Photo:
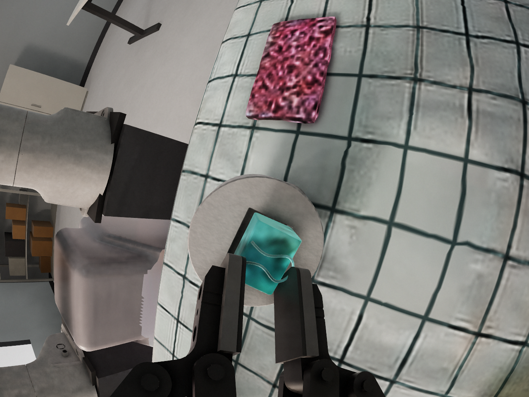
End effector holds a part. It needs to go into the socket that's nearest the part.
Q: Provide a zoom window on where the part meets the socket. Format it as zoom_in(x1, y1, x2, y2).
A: zoom_in(150, 120, 320, 290)
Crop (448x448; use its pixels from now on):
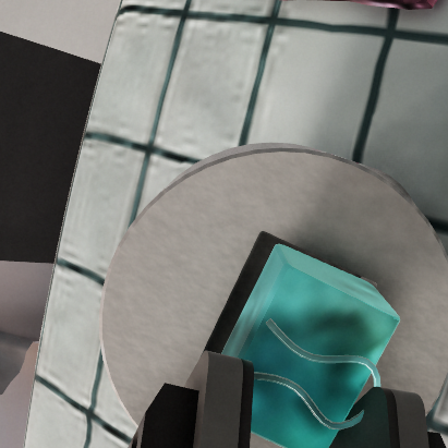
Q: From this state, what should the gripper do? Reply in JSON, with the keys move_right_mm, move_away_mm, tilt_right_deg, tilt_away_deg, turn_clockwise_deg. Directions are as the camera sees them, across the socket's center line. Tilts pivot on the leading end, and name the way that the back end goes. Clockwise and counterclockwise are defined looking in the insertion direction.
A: {"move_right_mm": -1.4, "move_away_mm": 1.1, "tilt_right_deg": -3, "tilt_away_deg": -6, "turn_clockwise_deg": 0}
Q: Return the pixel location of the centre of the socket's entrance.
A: [282, 334]
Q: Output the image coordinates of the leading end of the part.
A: [289, 330]
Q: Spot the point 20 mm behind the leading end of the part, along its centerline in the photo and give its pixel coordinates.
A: [310, 379]
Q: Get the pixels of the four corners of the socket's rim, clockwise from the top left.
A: [261, 229], [378, 283], [302, 429], [188, 382]
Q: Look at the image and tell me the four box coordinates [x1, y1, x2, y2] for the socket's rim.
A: [188, 229, 378, 429]
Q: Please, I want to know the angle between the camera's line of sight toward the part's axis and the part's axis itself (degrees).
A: 24.5°
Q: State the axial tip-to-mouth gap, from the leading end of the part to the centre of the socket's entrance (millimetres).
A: 2 mm
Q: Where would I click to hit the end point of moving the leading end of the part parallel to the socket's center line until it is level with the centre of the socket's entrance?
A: [288, 327]
